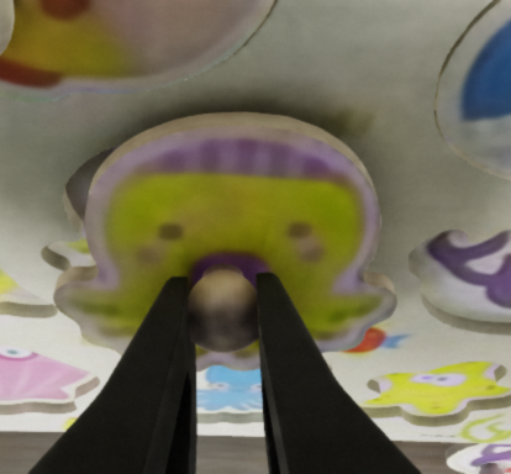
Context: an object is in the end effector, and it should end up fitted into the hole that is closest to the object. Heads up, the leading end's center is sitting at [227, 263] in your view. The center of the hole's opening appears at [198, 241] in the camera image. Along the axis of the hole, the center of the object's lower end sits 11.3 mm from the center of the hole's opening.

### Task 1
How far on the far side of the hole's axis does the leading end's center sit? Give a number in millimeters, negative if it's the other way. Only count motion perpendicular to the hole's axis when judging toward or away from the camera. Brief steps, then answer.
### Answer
Leading end at [227, 263], hole at [198, 241]
Gap along the axis ≈ 11.3 mm
Pushed straight in, it lands at [226, 209]
Its miss has a component of 32.0 px nearer to the camera
Scale that way ≈ 2.97 px/mm
Offset = 32.0 / 2.97 = 10.8 mm
Final answer: -10.8
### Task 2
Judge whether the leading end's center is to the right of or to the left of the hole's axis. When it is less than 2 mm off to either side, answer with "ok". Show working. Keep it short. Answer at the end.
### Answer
Leading end at [227, 263], hole at [198, 241]
Gap along the axis ≈ 11.3 mm
Pushed straight in, it lands at [226, 209]
Its miss has a component of 28.8 px to the right
Scale that way ≈ 5.38 px/mm
Offset = 28.8 / 5.38 = 5.4 mm
Final answer: right
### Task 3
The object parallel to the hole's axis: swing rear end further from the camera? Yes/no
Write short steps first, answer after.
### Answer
Leading end at [227, 263]
10 mm back along its center line: [229, 307]
If it were straight, that would be at [229, 316]
The difference has a component of 7.0 px nearer to the camera
At about 2.78 px/mm, that's 7.0 / 2.78 = 2.5 mm
Its rear end leans asin(2.5 / 10) = 14° that way, so its leading end points further from the camera
Final answer: yes
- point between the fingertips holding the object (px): [224, 300]
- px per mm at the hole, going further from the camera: 2.8
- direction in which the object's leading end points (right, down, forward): [-0.01, -0.68, 0.73]
